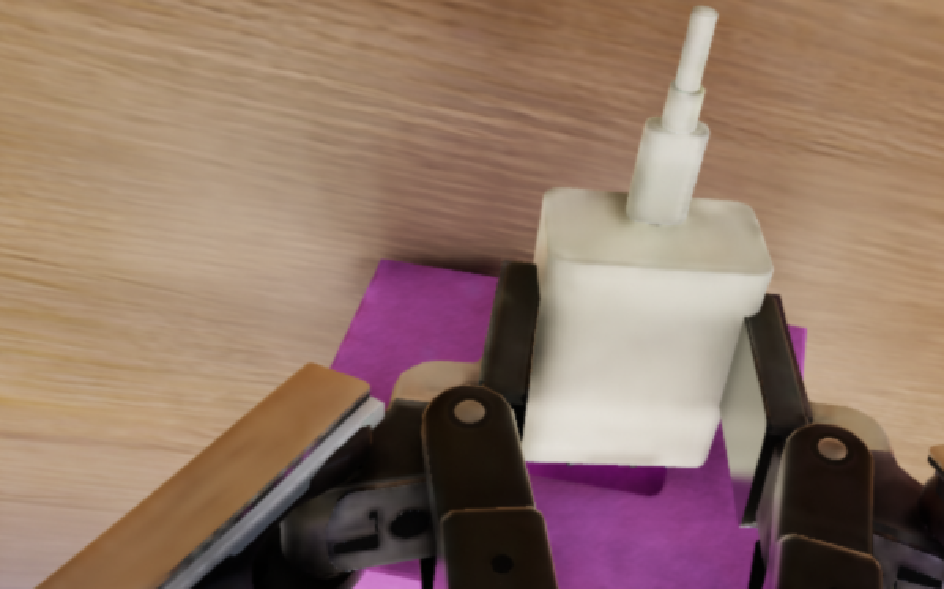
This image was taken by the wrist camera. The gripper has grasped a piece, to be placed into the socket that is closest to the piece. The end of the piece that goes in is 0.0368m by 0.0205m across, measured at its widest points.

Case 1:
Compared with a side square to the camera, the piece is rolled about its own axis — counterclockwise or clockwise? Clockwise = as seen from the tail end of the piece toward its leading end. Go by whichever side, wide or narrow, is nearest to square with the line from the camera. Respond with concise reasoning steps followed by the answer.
Across its leading end, its midline runs from (565, 454) to (634, 457)
Square to the camera, that would run from (565, 446) to (634, 464)
So it's rolled about 16° counterclockwise
So: counterclockwise
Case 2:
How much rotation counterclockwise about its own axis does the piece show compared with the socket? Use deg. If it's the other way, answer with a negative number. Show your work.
Across its leading end, its midline runs from (565, 454) to (634, 457)
Matched to the socket, that would run from (565, 447) to (634, 464)
So it's rolled about 16° counterclockwise
So: +16
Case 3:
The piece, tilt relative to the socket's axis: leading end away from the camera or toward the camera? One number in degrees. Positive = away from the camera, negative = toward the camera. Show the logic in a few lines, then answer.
Leading end at (599, 455)
50 mm back along its center line: (648, 260)
If it were straight, that would be at (608, 285)
The difference has a component of 30.8 px away from the camera
At about 4.42 px/mm, that's 30.8 / 4.42 = 7.0 mm
Its tail end leans asin(7.0 / 50) = 8° that way, so its leading end points toward the camera
So: -8
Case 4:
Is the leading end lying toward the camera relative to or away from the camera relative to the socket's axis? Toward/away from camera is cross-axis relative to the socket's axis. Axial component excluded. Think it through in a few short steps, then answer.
Leading end at (599, 455), socket at (578, 436)
Gap along the axis ≈ 3.4 mm
Pushed straight in, it lands at (599, 465)
Its miss has a component of 27.7 px toward the camera
Scale that way ≈ 4.16 px/mm
Offset = 27.7 / 4.16 = 6.7 mm
So: toward
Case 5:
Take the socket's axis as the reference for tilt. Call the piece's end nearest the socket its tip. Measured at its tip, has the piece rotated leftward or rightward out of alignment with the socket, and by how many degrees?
Leftward, 8°
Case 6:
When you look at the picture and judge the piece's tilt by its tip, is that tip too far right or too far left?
The tip is too far left.
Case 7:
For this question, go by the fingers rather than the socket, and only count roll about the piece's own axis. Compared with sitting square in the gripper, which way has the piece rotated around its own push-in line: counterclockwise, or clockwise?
It has rotated counterclockwise, by 7 degrees.
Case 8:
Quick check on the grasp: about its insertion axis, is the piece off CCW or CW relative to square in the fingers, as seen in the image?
CCW
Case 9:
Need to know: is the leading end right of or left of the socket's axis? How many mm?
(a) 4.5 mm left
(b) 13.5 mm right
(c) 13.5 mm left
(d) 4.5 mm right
d
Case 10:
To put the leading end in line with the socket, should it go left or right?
left
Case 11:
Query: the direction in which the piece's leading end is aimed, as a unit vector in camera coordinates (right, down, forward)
[-0.16, 0.76, 0.63]
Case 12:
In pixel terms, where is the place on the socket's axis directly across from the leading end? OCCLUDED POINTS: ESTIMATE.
(578, 427)
